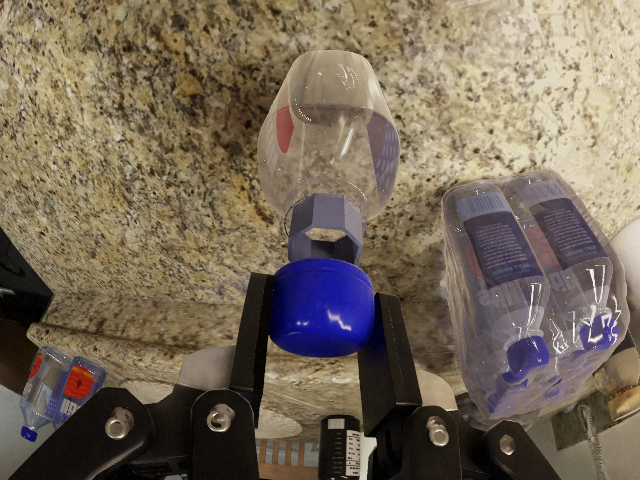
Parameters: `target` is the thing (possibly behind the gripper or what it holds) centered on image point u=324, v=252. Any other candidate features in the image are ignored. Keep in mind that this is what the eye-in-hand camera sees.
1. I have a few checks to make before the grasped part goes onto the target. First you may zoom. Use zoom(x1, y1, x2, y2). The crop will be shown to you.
zoom(260, 160, 470, 370)
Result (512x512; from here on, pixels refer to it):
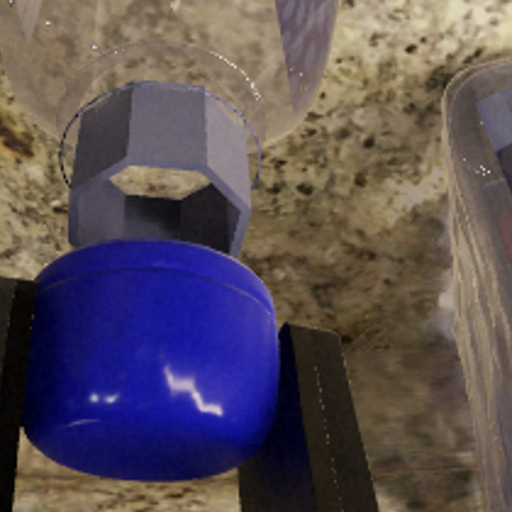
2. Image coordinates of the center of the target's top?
(156, 226)
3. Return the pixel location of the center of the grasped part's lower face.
(150, 301)
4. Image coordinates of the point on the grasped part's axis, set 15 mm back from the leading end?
(144, 410)
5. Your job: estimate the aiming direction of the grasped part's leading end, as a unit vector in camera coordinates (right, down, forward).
[0.05, -0.80, 0.60]
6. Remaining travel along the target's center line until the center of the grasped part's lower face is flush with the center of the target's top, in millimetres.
13 mm
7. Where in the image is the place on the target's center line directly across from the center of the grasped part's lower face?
(152, 301)
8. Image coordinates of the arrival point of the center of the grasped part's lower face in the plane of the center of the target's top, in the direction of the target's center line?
(154, 226)
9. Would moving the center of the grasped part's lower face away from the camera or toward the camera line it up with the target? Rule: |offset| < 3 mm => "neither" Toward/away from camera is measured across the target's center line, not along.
neither
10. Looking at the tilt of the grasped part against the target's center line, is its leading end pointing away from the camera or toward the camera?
Toward
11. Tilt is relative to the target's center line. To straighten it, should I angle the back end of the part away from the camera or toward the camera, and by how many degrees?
Toward the camera, 8 degrees
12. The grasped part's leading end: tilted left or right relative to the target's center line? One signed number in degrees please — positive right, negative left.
0
